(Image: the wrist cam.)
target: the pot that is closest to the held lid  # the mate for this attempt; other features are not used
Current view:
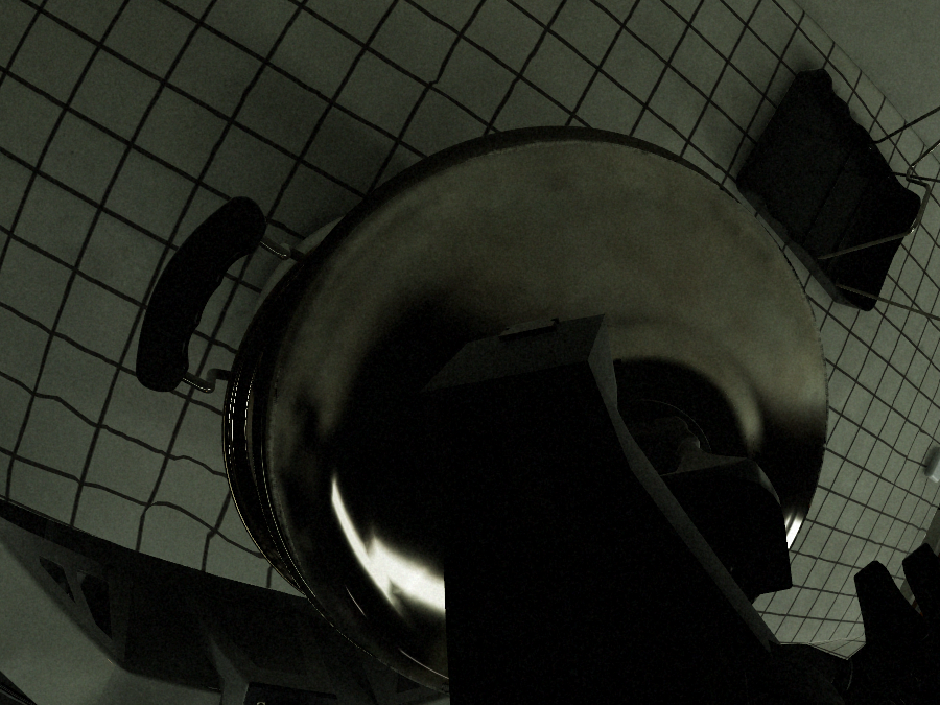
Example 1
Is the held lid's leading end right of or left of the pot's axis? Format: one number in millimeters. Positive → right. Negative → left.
10.2
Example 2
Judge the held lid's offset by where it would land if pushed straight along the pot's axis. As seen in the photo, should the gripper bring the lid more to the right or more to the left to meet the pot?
It should bring it more to the left.
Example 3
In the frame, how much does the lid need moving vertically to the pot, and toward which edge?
29.9 mm, toward the bottom edge
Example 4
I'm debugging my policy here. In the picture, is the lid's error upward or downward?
Upward
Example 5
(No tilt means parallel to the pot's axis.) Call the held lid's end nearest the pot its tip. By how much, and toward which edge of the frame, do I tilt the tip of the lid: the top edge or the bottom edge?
6° toward the top edge
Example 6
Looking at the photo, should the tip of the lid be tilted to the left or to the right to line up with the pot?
To the left.
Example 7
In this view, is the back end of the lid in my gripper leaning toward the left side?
Yes
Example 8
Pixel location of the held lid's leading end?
[573, 443]
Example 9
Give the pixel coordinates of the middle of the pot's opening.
[467, 437]
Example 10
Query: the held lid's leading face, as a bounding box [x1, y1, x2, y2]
[252, 126, 809, 692]
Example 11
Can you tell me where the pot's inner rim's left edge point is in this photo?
[233, 479]
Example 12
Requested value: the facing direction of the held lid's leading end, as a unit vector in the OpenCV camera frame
[-0.42, -0.09, 0.90]
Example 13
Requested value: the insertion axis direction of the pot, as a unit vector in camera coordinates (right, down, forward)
[-0.52, -0.18, 0.84]
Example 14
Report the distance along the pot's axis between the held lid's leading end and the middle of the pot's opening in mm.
85.3 mm
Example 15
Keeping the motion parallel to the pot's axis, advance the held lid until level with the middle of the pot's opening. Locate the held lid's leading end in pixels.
[484, 374]
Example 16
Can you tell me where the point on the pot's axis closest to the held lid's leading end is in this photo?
[550, 523]
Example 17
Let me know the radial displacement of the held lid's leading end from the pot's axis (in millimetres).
31.5
